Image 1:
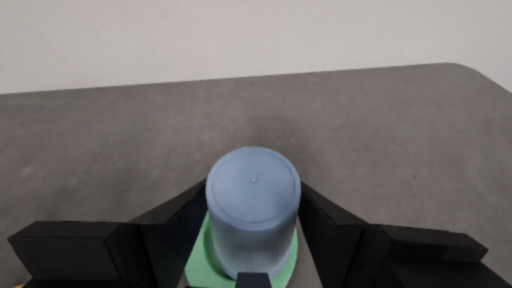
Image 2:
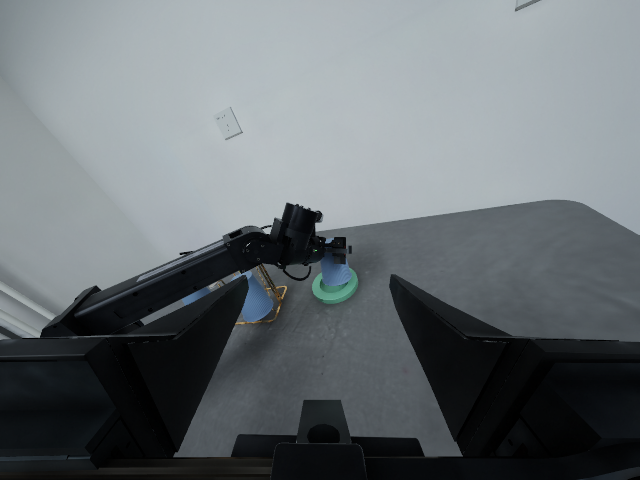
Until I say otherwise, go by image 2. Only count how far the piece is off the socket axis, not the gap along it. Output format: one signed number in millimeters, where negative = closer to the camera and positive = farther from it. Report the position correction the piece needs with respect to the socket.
8.0
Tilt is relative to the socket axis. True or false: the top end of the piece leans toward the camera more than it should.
False
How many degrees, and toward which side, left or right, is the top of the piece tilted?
7 degrees, right
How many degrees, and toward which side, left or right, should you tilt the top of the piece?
7 degrees, left
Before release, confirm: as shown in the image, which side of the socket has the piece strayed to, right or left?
Right
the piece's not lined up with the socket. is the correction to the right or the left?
to the left
